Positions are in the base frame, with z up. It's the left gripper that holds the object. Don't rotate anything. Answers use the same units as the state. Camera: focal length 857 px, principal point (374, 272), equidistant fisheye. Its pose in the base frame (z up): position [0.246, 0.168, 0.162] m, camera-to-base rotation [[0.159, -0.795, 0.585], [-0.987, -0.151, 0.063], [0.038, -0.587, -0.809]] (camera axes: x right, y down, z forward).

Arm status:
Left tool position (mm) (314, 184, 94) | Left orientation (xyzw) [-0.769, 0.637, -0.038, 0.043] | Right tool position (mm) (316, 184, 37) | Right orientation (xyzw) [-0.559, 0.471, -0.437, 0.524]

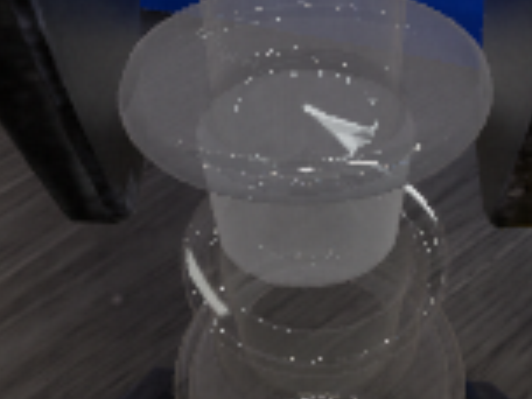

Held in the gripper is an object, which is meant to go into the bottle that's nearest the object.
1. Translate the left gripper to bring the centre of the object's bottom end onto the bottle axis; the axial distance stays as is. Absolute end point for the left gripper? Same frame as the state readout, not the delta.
(314, 183, 94)

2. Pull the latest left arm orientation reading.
[-0.769, 0.637, -0.038, 0.043]
